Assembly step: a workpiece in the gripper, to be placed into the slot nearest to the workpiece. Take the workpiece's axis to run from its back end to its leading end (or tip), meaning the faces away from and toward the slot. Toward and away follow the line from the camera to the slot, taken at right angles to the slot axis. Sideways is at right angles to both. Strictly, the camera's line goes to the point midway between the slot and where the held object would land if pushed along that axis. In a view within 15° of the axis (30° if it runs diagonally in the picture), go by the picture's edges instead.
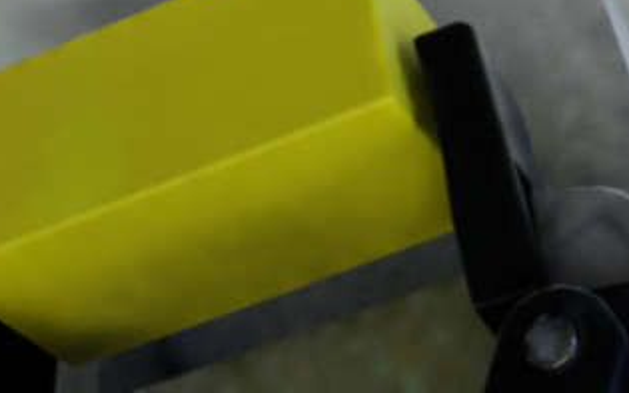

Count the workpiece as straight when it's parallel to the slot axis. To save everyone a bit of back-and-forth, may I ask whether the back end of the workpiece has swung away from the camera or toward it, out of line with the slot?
Toward
